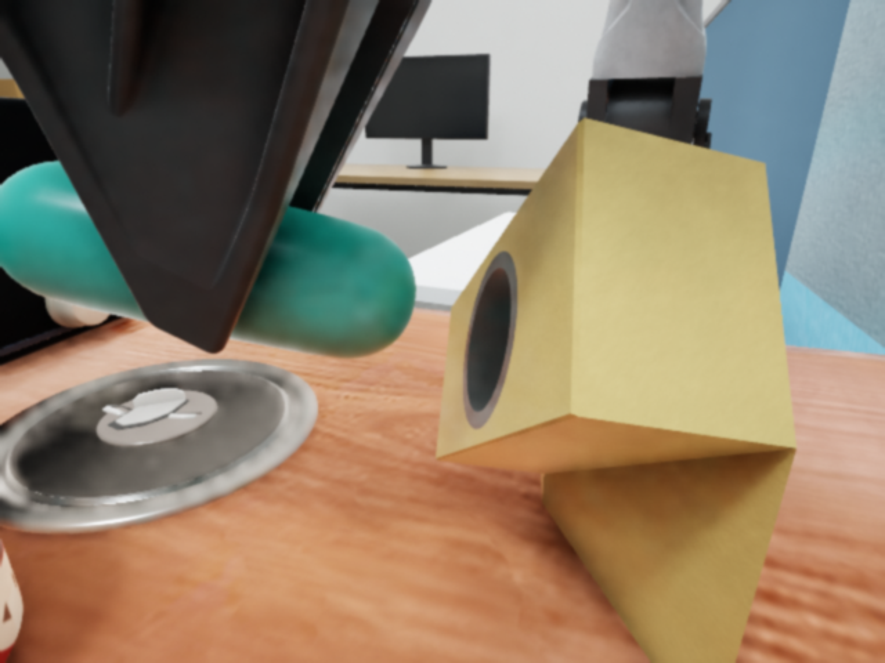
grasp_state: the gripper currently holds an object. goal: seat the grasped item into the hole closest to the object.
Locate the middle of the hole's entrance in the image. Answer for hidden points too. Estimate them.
(486, 339)
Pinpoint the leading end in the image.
(414, 305)
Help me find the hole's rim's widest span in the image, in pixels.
146
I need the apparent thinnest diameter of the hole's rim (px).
37
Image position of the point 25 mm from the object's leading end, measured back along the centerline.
(279, 277)
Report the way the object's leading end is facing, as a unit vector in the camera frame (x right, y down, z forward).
[0.98, 0.21, 0.07]
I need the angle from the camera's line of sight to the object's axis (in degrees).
90
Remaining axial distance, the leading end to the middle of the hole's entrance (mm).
15.5 mm
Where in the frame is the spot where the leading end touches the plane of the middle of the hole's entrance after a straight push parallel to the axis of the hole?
(494, 319)
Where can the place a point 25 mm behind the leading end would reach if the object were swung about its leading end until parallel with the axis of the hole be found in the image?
(275, 281)
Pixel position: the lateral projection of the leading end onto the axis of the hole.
(408, 326)
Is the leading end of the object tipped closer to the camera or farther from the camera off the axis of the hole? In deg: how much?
6° closer
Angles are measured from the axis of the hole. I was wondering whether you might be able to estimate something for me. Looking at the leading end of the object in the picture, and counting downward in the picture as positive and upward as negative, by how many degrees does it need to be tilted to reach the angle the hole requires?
-2°
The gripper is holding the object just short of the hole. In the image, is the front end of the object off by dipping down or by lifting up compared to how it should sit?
down
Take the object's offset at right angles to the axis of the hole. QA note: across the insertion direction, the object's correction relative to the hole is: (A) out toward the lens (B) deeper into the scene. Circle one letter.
B
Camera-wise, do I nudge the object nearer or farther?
farther
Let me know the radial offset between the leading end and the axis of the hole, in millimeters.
5.2
